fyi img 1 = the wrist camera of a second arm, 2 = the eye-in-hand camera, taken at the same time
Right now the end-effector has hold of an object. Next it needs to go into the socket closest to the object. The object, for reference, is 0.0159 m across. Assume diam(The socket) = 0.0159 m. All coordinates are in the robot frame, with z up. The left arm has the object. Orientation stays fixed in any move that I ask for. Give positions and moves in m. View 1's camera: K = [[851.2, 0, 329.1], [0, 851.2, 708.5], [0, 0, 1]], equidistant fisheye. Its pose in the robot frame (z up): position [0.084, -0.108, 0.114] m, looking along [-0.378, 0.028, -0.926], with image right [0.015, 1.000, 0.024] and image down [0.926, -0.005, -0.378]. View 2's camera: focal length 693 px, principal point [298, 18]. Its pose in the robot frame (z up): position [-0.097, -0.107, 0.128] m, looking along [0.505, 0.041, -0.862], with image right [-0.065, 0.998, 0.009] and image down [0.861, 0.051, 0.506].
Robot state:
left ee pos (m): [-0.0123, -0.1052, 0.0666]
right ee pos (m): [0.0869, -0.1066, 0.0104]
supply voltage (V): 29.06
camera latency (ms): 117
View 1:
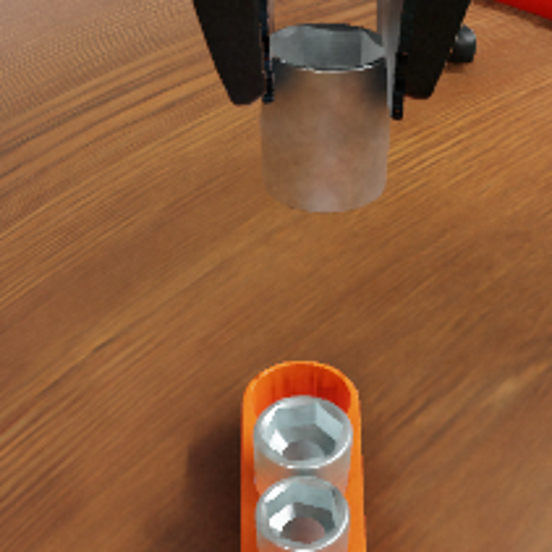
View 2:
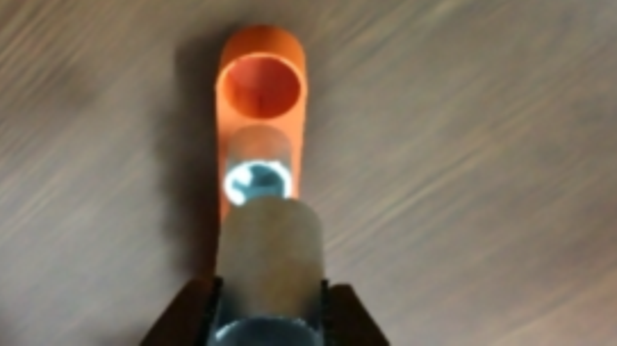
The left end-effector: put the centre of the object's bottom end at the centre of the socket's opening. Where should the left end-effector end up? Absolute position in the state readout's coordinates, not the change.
[-0.0098, -0.1082, 0.0268]
